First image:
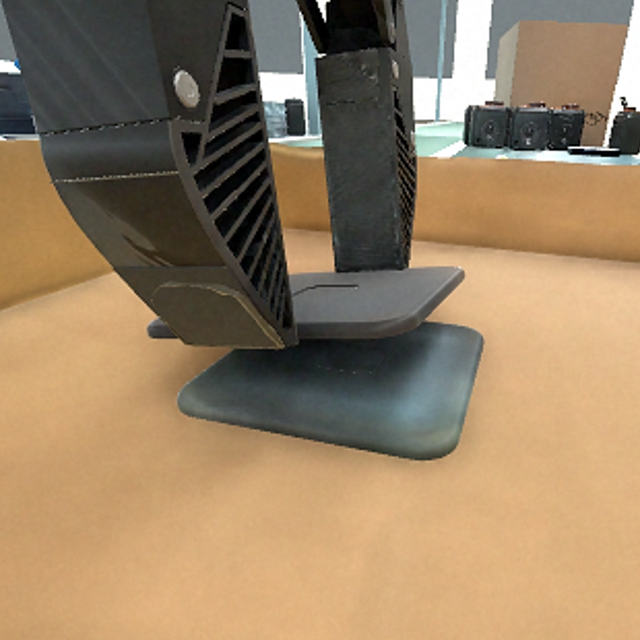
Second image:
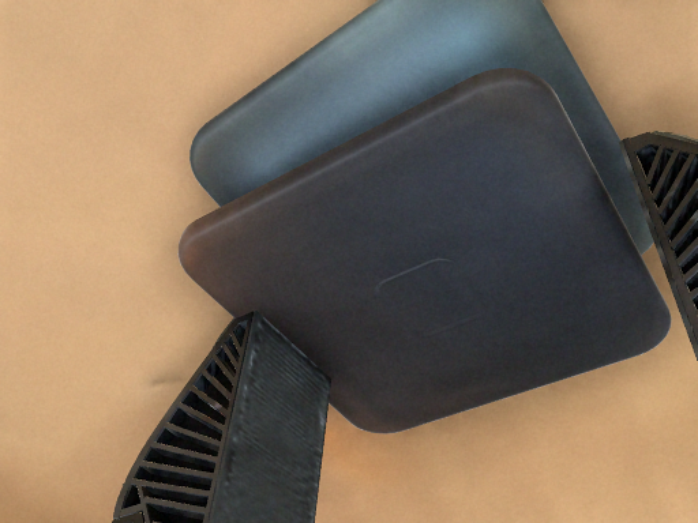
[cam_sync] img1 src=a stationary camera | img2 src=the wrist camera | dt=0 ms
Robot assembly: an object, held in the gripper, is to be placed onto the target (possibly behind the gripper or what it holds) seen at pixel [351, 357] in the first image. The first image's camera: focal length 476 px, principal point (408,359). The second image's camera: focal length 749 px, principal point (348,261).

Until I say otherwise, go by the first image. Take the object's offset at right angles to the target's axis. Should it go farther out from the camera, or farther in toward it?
Farther in toward the camera, 9.6 mm.
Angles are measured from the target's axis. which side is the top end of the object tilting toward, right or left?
left
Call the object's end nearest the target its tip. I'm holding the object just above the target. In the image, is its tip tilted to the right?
Yes
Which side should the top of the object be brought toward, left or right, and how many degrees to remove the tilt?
Right, 6°
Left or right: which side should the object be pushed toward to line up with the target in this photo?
right
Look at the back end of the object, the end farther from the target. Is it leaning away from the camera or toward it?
Away
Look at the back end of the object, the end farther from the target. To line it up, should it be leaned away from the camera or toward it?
Toward it
